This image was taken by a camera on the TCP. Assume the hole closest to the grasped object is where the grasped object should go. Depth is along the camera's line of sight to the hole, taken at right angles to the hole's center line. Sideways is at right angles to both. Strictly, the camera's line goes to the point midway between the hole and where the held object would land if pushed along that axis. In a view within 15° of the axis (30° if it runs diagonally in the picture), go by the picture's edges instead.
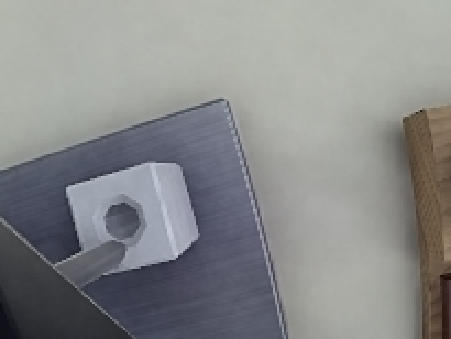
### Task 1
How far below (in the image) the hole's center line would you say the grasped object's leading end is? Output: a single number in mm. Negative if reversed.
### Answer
6.0
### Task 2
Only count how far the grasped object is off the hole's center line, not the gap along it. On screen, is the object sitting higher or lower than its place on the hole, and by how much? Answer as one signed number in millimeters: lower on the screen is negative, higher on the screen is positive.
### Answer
-6.0 mm
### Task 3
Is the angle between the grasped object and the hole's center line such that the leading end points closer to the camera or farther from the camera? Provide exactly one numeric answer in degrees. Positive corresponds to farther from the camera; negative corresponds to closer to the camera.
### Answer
-14
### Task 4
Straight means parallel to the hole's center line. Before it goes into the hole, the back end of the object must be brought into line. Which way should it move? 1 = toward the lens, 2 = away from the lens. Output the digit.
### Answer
1
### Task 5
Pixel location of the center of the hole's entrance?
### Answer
(119, 222)
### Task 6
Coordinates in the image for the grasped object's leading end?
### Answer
(122, 247)
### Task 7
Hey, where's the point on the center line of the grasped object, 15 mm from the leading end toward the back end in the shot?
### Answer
(87, 265)
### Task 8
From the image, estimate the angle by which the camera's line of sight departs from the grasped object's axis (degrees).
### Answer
33
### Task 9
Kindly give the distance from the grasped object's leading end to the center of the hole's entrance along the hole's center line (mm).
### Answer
4.6
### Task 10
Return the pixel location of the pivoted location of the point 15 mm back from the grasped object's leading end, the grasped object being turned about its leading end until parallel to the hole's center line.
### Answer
(101, 258)
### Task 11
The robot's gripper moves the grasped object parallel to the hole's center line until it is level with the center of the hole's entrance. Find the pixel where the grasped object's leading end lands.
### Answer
(128, 245)
